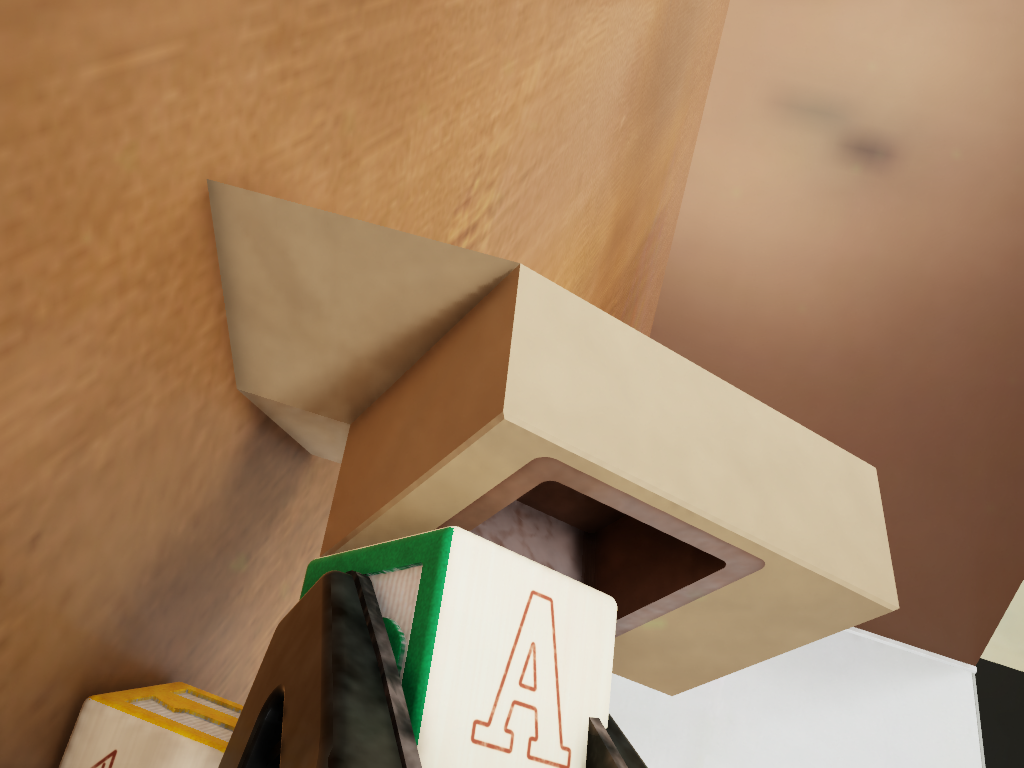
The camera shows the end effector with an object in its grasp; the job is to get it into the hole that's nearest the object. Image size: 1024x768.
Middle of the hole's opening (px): [570, 565]
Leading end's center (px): [462, 576]
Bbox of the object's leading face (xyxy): [304, 519, 623, 619]
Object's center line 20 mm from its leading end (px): [437, 733]
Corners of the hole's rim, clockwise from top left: [418, 565], [548, 477], [731, 564], [588, 634]
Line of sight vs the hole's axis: 61°
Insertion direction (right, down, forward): [0.09, -0.78, 0.62]
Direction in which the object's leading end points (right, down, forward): [0.13, -0.87, 0.47]
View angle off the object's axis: 73°
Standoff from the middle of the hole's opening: 7 mm
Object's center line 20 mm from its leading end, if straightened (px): [442, 726]
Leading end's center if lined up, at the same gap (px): [568, 612]
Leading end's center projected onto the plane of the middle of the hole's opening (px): [468, 528]

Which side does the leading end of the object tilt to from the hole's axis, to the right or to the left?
Right

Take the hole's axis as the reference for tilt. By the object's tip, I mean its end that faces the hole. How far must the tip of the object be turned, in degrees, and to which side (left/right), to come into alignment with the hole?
2 degrees, left

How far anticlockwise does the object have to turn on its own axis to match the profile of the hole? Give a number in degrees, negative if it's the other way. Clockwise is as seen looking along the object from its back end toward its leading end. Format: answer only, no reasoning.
11

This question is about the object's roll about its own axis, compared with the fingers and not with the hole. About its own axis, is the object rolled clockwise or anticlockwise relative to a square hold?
Clockwise

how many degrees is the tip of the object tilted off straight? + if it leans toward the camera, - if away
+10°

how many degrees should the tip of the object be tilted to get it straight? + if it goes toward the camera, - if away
-10°

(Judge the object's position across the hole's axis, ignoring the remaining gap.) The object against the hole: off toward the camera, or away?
toward the camera

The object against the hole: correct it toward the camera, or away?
away
